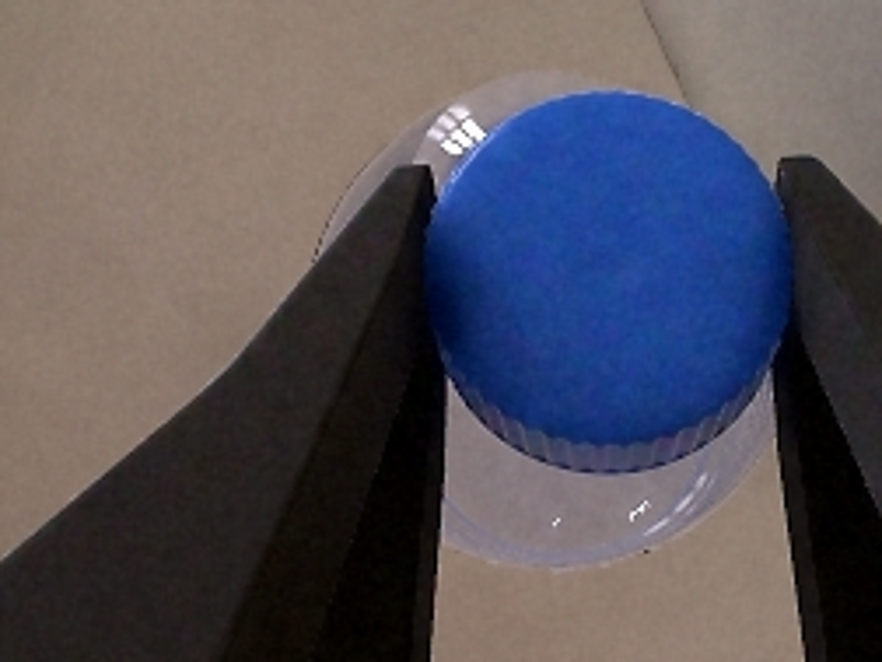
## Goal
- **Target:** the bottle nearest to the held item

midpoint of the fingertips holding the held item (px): [605, 212]
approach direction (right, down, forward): [-0.02, 0.21, 0.98]

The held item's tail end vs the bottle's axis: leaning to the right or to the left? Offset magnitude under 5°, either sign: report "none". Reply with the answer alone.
none

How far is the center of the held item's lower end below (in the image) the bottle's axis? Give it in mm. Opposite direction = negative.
+11
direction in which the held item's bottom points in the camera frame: [-0.01, 0.27, 0.96]
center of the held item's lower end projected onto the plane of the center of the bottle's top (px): [605, 318]
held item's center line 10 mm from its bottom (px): [608, 268]
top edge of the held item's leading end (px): [606, 143]
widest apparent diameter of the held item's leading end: 345 px
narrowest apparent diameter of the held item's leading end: 330 px
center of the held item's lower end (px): [607, 303]

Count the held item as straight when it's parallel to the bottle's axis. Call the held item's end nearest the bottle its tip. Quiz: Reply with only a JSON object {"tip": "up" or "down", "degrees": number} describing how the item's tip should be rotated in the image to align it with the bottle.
{"tip": "up", "degrees": 3.4}

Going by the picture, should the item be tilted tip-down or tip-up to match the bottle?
tip-up

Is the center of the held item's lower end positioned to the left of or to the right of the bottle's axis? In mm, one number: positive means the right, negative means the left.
+6
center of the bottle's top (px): [544, 200]
